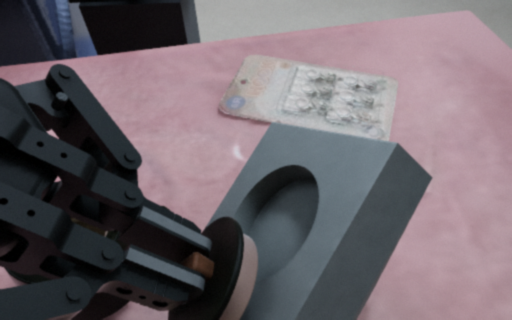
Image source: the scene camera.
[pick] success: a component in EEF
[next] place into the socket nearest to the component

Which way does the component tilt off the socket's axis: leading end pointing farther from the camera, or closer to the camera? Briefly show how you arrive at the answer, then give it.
Leading end at [226, 286]
10 mm back along its center line: [208, 279]
If it were straight, that would be at [210, 278]
The difference has a component of 1.3 px farther from the camera
At about 1.15 px/mm, that's 1.3 / 1.15 = 1.1 mm
Its back end leans asin(1.1 / 10) = 6° that way, so its leading end points closer to the camera
So: closer
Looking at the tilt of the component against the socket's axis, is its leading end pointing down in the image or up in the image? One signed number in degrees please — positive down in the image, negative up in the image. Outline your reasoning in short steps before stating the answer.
Leading end at [226, 286]
10 mm back along its center line: [208, 279]
If it were straight, that would be at [210, 278]
The difference has a component of 1.7 px down in the image
At about 2.24 px/mm, that's 1.7 / 2.24 = 0.8 mm
Its back end leans asin(0.8 / 10) = 5° that way, so its leading end points up in the image
So: -5
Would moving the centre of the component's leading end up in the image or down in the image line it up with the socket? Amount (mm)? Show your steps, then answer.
Leading end at [226, 286], socket at [268, 219]
Gap along the axis ≈ 7.0 mm
Pushed straight in, it lands at [236, 291]
Its miss has a component of 78.3 px down in the image
Scale that way ≈ 2.05 px/mm
Offset = 78.3 / 2.05 = 38.2 mm
So: 38.2 mm up
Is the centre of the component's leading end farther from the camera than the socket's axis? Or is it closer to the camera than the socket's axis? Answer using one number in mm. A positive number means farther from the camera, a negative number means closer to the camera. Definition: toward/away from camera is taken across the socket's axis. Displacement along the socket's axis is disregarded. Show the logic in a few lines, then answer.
Leading end at [226, 286], socket at [268, 219]
Gap along the axis ≈ 7.0 mm
Pushed straight in, it lands at [236, 291]
Its miss has a component of 6.4 px closer to the camera
Scale that way ≈ 1.17 px/mm
Offset = 6.4 / 1.17 = 5.5 mm
So: -5.5
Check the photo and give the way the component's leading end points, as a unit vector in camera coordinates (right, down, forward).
[0.80, 0.46, 0.39]
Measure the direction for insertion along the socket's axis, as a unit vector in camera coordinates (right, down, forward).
[0.71, 0.52, 0.48]
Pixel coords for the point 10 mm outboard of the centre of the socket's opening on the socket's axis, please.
[254, 210]
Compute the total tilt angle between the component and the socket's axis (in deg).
8
